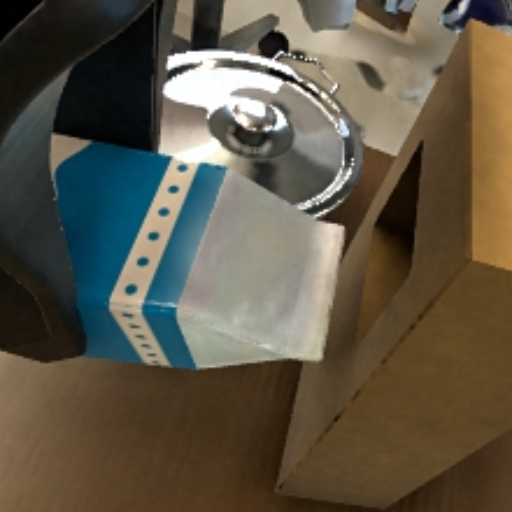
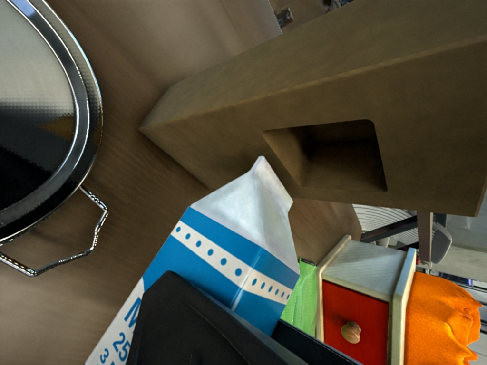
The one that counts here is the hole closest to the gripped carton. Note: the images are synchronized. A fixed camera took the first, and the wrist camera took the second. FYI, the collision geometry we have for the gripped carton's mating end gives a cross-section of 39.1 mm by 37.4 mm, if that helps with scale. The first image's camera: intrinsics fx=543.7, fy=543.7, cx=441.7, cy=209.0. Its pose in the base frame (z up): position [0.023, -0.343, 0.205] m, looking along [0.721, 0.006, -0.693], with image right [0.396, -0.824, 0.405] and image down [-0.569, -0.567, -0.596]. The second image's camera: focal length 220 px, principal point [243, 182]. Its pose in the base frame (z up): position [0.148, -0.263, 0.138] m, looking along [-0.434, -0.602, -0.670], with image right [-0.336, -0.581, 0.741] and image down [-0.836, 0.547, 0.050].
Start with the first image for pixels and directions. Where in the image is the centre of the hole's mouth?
[388, 244]
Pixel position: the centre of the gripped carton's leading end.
[335, 289]
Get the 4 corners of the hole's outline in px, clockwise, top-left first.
[423, 133], [412, 271], [353, 353], [373, 225]
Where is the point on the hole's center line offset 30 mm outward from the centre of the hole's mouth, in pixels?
[263, 207]
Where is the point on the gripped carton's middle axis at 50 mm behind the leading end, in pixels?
[128, 258]
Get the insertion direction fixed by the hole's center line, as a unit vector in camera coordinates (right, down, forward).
[0.91, 0.29, 0.28]
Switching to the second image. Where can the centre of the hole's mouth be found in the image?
[323, 162]
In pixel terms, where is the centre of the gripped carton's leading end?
[279, 180]
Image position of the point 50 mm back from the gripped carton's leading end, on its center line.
[219, 286]
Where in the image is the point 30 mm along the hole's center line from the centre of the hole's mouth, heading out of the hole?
[300, 233]
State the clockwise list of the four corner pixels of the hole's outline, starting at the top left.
[259, 131], [372, 116], [389, 193], [298, 186]
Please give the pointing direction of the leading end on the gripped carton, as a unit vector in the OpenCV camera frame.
[0.50, -0.83, 0.25]
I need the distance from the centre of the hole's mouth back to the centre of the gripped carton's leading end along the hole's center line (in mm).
7.1 mm
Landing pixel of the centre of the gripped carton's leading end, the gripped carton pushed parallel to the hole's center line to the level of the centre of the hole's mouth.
[284, 167]
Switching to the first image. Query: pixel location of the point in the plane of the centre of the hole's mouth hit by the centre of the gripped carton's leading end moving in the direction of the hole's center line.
[362, 296]
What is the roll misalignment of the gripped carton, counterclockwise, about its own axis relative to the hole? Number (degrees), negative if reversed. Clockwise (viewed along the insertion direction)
-7
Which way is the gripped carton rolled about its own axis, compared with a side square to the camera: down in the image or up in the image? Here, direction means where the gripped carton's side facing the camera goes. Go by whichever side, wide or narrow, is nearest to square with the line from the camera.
up
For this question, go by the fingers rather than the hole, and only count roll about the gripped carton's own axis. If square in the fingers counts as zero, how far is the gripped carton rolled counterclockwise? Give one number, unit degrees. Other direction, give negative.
-7
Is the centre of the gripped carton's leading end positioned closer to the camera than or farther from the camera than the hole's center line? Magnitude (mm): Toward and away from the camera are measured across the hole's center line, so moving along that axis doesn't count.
farther, 13.7 mm
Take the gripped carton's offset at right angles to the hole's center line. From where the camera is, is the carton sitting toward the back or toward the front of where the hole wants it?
back
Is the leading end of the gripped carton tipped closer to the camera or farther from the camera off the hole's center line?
closer
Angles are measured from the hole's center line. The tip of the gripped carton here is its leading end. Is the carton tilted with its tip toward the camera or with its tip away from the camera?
It's tilted 7° with its tip toward the camera.
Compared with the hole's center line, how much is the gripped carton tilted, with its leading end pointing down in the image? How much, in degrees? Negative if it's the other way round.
-6
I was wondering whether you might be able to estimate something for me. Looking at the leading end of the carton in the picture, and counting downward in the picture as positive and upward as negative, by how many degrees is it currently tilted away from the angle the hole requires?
-6°
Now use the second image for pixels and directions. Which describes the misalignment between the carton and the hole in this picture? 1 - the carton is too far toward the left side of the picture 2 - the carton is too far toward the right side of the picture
1
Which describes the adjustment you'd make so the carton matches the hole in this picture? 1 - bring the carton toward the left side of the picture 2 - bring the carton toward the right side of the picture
2
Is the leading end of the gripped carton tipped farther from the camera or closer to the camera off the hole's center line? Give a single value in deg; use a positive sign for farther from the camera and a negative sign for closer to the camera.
-6
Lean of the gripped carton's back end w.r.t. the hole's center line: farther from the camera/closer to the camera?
farther
